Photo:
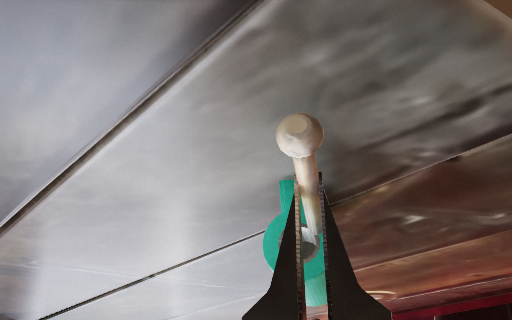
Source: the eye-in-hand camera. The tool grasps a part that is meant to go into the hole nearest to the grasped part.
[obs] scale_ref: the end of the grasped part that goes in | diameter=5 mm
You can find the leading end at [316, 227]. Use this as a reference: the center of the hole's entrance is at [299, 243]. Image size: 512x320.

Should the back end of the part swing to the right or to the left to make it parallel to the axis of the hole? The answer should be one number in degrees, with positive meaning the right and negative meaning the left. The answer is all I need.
-2
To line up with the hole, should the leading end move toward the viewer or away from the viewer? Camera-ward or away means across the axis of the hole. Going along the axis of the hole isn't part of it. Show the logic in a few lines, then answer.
Leading end at [316, 227], hole at [299, 243]
Gap along the axis ≈ 3.8 mm
Pushed straight in, it lands at [317, 231]
Its miss has a component of 5.0 px away from the viewer
Scale that way ≈ 3.39 px/mm
Offset = 5.0 / 3.39 = 1.5 mm
Answer: toward
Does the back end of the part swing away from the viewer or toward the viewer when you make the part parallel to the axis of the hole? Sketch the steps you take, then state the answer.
If it were straight, the part would be seen about 18° from end-on
It's seen about 21° from end-on
Its back end leans 21 - 18 = 3° away from the viewer, so its leading end points toward the viewer
Answer: toward
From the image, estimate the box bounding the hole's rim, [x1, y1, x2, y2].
[282, 226, 316, 260]
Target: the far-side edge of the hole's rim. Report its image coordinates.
[293, 227]
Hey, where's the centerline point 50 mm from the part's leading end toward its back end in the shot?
[300, 136]
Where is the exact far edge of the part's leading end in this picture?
[313, 219]
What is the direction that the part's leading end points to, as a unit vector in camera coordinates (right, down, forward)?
[0.16, 0.47, 0.87]
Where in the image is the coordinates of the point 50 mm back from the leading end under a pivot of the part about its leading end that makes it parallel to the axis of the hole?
[293, 150]
